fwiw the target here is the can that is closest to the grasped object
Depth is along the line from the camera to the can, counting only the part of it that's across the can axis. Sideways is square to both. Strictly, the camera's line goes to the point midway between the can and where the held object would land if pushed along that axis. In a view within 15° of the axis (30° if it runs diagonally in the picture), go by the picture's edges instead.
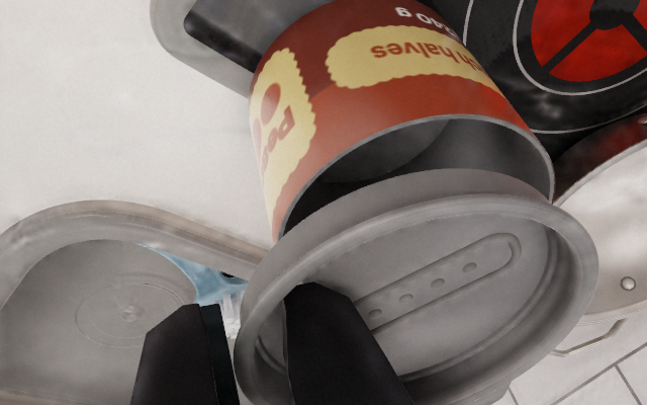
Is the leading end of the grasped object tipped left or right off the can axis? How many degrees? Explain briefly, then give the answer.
Leading end at [403, 292]
10 mm back along its center line: [421, 336]
If it were straight, that would be at [420, 336]
The difference has a component of 0.6 px right
At about 5.68 px/mm, that's 0.6 / 5.68 = 0.1 mm
Its back end leans asin(0.1 / 10) = 1° that way, so its leading end points left
Answer: Left, 1 degree

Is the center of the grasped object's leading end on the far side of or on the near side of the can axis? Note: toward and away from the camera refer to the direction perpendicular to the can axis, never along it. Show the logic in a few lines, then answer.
Leading end at [403, 292], can at [418, 232]
Gap along the axis ≈ 22.1 mm
Pushed straight in, it lands at [371, 210]
Its miss has a component of 37.7 px to the near side
Scale that way ≈ 2.95 px/mm
Offset = 37.7 / 2.95 = 12.8 mm
Answer: Near side

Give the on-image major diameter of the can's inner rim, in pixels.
281 px

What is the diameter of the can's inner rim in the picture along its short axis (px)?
177 px

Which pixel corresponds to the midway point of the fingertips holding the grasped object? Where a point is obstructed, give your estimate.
[255, 330]

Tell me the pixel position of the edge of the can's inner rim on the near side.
[380, 135]

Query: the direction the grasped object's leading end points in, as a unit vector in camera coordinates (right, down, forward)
[-0.22, -0.68, 0.70]
